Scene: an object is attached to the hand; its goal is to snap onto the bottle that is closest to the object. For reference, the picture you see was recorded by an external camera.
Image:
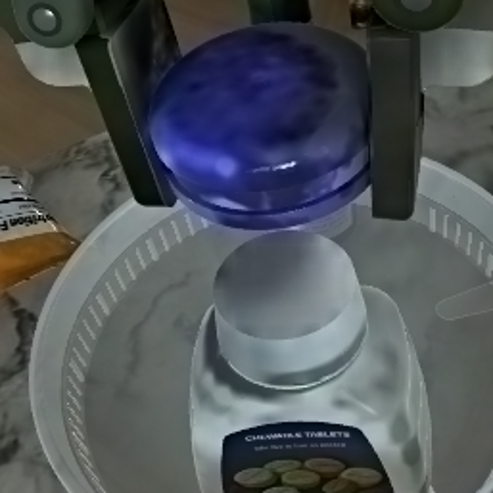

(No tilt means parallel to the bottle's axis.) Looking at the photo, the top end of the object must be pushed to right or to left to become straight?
right

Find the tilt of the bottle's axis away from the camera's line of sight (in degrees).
42

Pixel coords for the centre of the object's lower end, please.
x=275, y=145

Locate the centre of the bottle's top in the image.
x=283, y=281

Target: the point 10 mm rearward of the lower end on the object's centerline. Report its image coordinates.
x=266, y=103

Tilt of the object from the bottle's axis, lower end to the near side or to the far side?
Far side

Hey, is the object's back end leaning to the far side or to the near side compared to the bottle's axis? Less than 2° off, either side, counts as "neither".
Near side

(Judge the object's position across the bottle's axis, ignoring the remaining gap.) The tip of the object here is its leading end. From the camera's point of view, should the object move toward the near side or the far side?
Toward the near side.

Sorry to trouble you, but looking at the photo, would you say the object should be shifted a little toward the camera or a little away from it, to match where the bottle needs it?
toward

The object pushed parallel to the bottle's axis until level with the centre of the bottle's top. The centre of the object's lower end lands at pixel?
x=296, y=267

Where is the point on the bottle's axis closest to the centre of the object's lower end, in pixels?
x=259, y=159

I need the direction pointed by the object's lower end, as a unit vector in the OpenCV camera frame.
[0.16, 0.44, 0.89]

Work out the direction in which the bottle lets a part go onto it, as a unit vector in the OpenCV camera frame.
[0.14, 0.52, 0.84]
